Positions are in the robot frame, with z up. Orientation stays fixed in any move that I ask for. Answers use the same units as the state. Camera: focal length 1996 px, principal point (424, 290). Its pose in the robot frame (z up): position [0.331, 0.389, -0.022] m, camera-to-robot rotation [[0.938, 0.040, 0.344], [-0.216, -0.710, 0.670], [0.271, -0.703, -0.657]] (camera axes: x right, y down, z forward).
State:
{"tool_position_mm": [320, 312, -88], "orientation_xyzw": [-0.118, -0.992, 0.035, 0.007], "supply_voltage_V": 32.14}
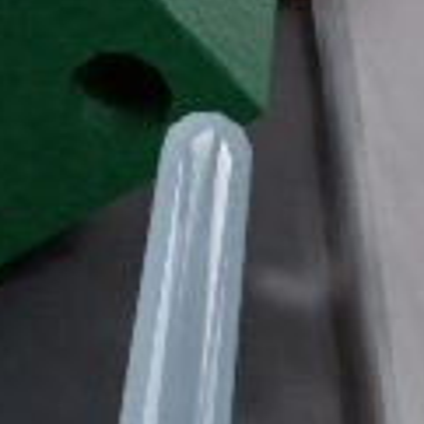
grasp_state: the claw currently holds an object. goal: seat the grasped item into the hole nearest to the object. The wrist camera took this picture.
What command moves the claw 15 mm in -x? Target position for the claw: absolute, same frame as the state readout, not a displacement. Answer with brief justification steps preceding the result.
Now at [320, 312, -88]
Move by [-15, 0, 0]
x: 320 - 15 = 305
y: 312 + 0 = 312
z: -88 + 0 = -88
=> [305, 312, -88]

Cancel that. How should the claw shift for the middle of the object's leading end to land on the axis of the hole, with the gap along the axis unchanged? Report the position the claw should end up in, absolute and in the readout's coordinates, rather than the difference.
[313, 314, -87]
